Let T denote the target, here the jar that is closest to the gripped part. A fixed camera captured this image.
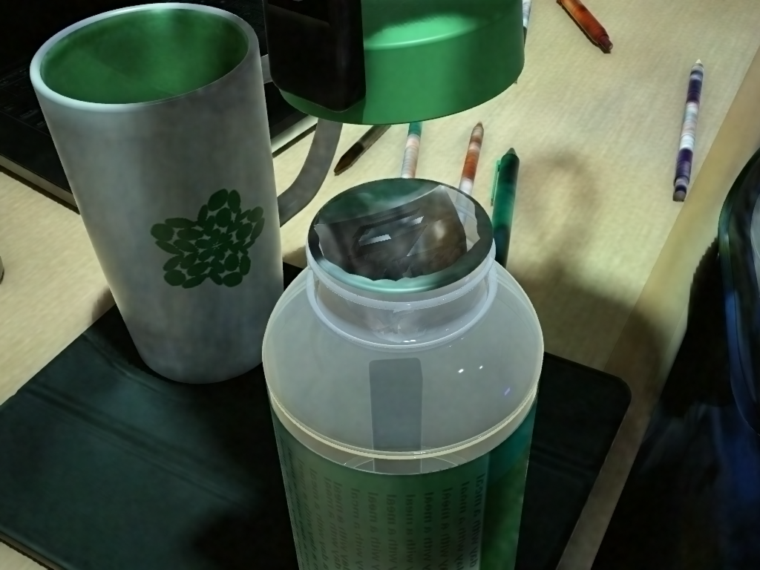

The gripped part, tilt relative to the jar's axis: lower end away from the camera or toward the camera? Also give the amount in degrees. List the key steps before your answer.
Lower end at (400, 67)
10 mm back along its center line: (396, 28)
If it were straight, that would be at (399, 29)
The difference has a component of 1.2 px away from the camera
At about 1.85 px/mm, that's 1.2 / 1.85 = 0.6 mm
Its top leans asin(0.6 / 10) = 3° that way, so its lower end points toward the camera
Answer: toward, 3°
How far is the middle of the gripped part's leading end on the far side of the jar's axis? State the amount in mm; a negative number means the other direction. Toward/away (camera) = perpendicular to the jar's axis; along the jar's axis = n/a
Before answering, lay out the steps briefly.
Lower end at (400, 67), jar at (400, 228)
Gap along the axis ≈ 37.3 mm
Pushed straight on, it lands at (403, 192)
Its miss has a component of 36.1 px away from the camera
Scale that way ≈ 2.24 px/mm
Offset = 36.1 / 2.24 = 16.1 mm
Answer: 16.1
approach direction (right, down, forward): [0.04, 0.75, 0.66]
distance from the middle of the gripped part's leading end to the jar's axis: 16.2 mm
